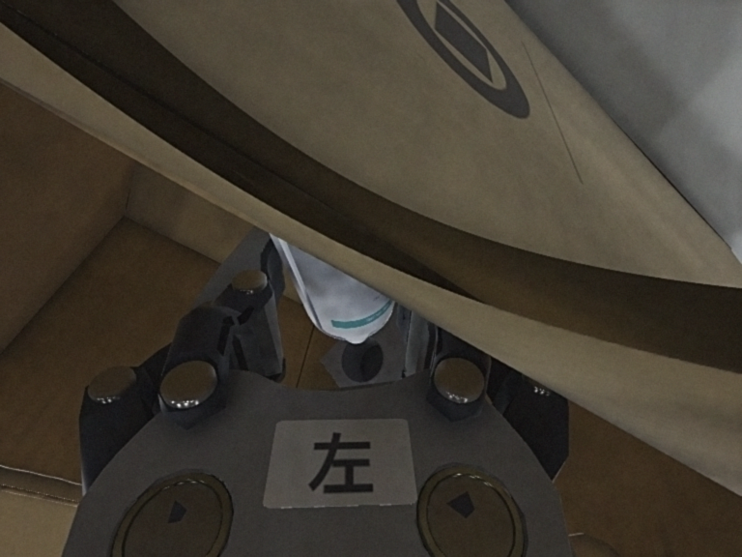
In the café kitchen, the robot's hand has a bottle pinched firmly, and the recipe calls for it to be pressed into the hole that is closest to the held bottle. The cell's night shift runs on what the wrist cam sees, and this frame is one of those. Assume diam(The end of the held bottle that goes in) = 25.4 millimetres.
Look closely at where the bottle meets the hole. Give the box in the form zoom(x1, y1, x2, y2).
zoom(120, 180, 390, 450)
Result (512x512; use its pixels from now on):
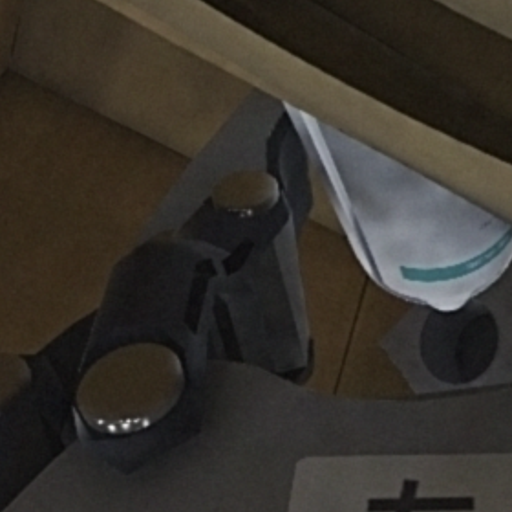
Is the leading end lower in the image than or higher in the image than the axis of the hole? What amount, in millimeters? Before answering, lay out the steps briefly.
Leading end at (446, 287), hole at (458, 339)
Gap along the axis ≈ 14.8 mm
Pushed straight in, it lands at (466, 297)
Its miss has a component of 41.8 px toward the top of the picture
Scale that way ≈ 3.24 px/mm
Offset = 41.8 / 3.24 = 12.9 mm
Final answer: higher, 12.9 mm
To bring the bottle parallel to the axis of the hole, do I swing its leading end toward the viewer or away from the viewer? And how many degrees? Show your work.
Leading end at (446, 287)
50 mm back along its center line: (436, 222)
If it were straight, that would be at (357, 242)
The difference has a component of 55.4 px toward the viewer
At about 3.54 px/mm, that's 55.4 / 3.54 = 15.6 mm
Its back end leans asin(15.6 / 50) = 18° that way, so its leading end points away from the viewer
Final answer: toward, 18°
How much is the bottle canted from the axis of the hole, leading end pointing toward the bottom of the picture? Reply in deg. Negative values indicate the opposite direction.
13
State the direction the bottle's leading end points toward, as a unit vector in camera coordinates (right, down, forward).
[0.01, 0.43, 0.90]
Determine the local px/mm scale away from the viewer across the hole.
2.9
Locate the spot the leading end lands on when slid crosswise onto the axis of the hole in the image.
(437, 331)
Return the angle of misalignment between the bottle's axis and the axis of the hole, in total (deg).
23°
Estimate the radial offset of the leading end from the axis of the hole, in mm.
13.2 mm
